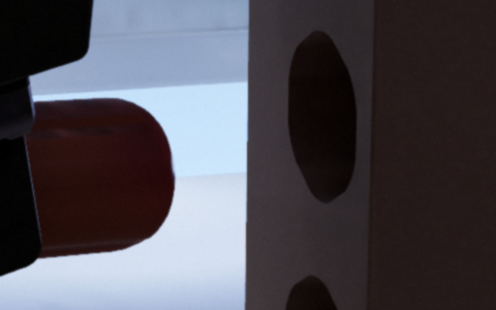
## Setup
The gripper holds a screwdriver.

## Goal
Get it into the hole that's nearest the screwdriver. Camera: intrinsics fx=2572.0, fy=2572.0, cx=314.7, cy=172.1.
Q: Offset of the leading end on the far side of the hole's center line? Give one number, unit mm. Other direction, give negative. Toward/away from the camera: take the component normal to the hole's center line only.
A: +1
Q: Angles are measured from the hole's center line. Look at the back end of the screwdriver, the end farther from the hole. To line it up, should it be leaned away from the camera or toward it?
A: Away
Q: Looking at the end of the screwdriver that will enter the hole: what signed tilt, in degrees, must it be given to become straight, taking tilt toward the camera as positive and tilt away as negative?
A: 11.5°
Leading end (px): (154, 171)
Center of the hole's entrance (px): (321, 117)
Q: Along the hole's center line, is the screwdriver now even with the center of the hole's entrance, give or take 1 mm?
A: No
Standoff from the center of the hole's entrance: 35 mm
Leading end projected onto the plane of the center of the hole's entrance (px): (323, 156)
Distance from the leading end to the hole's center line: 8 mm
